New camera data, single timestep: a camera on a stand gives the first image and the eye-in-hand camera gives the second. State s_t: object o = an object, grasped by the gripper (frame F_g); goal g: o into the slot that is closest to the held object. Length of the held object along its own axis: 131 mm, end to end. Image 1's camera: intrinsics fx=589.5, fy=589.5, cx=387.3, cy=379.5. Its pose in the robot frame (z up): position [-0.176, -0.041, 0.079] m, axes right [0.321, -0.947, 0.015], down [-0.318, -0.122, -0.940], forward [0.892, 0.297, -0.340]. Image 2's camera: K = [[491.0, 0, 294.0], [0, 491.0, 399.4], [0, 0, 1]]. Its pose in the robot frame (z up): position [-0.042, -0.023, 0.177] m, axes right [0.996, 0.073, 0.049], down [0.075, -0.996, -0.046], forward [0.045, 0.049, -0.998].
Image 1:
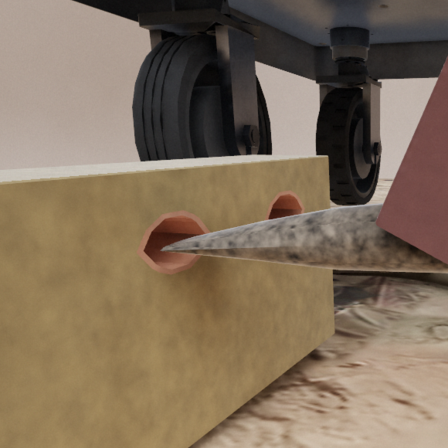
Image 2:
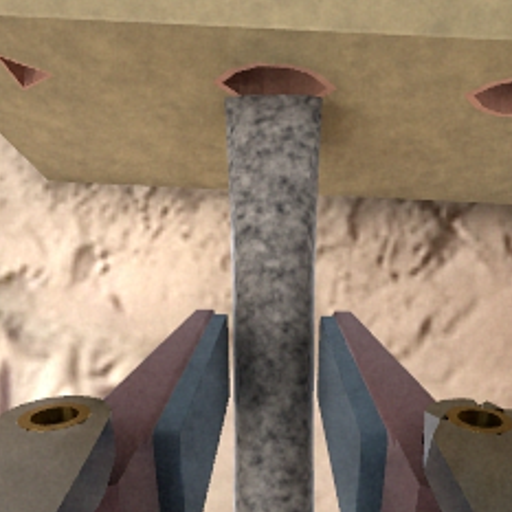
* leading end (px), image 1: [186, 242]
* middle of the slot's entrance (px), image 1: [177, 242]
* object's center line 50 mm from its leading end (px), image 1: [375, 237]
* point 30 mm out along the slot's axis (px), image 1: [282, 248]
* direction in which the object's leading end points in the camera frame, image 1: [-0.97, -0.03, 0.25]
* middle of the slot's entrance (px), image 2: [274, 85]
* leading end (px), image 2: [273, 97]
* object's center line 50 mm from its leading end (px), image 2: [273, 294]
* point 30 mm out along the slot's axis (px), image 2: [268, 204]
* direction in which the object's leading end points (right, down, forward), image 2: [-0.01, -0.99, 0.11]
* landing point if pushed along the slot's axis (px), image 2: [274, 85]
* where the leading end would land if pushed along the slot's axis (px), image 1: [176, 241]
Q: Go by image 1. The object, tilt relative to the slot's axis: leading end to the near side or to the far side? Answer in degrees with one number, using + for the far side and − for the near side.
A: -3
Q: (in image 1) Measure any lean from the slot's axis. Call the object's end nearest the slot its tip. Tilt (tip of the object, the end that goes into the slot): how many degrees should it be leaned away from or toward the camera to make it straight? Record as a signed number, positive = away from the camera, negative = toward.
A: 3°
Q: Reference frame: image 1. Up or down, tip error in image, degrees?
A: Down 4°
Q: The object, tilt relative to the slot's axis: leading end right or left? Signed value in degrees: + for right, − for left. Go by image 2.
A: -3
